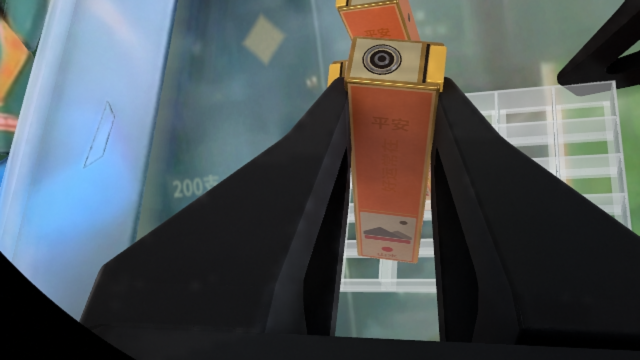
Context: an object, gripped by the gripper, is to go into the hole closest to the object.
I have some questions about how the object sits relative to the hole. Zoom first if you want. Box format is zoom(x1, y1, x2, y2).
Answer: zoom(280, 120, 520, 360)
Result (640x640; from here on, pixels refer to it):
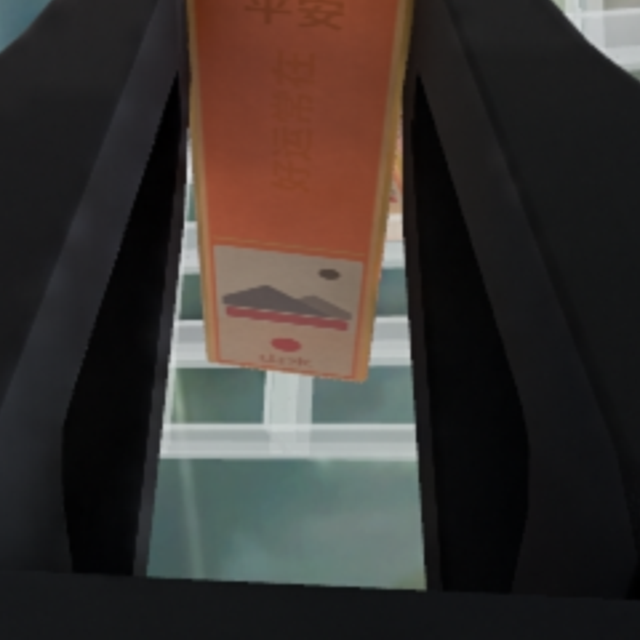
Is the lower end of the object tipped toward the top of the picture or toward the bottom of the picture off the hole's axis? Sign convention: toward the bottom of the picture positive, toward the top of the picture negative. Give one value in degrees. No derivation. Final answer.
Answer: 4
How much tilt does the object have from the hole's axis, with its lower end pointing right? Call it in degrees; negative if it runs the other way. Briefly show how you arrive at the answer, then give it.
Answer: Lower end at (291, 327)
50 mm back along its center line: (299, 83)
If it were straight, that would be at (161, 133)
The difference has a component of 135.6 px right
At about 11.58 px/mm, that's 135.6 / 11.58 = 11.7 mm
Its top leans asin(11.7 / 50) = 14° that way, so its lower end points left
=> -14
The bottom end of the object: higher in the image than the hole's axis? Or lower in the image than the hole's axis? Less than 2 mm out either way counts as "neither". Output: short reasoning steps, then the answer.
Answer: Lower end at (291, 327), hole at (344, 372)
Gap along the axis ≈ 28.7 mm
Pushed straight in, it lands at (342, 404)
Its miss has a component of 31.4 px toward the bottom of the picture
Scale that way ≈ 7.71 px/mm
Offset = 31.4 / 7.71 = 4.1 mm
=> lower
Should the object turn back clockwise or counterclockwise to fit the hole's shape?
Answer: counterclockwise
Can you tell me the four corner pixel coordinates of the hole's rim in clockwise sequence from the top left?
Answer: (274, 324), (419, 321), (417, 423), (269, 423)
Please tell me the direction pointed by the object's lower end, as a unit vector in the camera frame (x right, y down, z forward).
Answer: [0.08, 0.50, 0.86]
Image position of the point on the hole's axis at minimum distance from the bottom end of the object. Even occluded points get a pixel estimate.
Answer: (294, 292)
